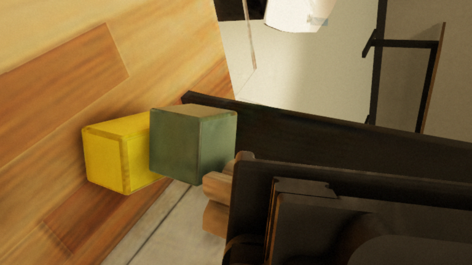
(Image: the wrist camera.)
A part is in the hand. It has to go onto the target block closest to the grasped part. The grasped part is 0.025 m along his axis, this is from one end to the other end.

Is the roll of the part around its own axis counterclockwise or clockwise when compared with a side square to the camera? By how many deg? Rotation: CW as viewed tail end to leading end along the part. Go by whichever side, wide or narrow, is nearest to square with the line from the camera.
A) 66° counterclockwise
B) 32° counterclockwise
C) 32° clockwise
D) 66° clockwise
B
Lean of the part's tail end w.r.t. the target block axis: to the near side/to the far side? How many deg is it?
0°
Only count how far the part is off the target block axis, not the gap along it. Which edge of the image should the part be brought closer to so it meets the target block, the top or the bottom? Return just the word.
top
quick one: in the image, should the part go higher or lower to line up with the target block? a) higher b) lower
a
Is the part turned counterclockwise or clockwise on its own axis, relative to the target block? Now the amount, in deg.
counterclockwise, 5°
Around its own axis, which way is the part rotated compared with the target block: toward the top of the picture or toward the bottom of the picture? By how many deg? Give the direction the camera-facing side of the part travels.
down, 5°
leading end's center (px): (219, 192)
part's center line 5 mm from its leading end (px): (228, 195)
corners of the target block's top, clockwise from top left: (200, 118), (238, 111), (234, 170), (197, 188)
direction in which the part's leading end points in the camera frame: [-0.85, -0.18, 0.49]
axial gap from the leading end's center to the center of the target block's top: 0.4 cm
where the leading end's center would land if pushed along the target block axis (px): (210, 189)
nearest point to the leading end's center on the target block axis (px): (227, 149)
